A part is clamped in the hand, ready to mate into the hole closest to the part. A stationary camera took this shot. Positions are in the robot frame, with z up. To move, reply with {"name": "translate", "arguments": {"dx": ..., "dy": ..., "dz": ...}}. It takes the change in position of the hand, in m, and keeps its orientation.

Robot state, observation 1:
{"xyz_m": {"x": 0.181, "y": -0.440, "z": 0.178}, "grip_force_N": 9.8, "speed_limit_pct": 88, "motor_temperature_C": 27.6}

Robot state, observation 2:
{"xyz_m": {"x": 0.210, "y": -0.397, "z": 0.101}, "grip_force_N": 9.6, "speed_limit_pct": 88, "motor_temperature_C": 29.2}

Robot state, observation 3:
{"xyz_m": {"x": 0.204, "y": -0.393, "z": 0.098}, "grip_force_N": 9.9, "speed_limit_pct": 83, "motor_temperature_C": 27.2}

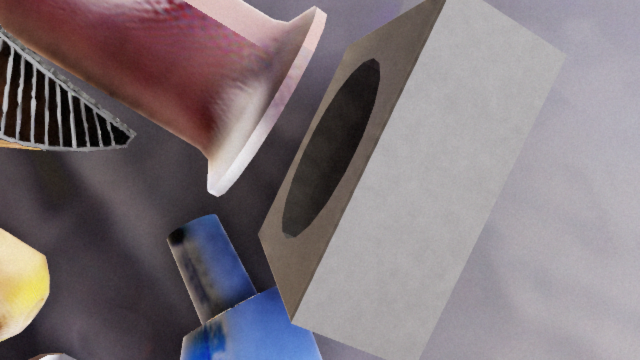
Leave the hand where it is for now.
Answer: {"name": "translate", "arguments": {"dx": 0.000, "dy": 0.000, "dz": 0.000}}
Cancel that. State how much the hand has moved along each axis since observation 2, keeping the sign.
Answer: {"x": -0.006, "y": 0.004, "z": -0.003}
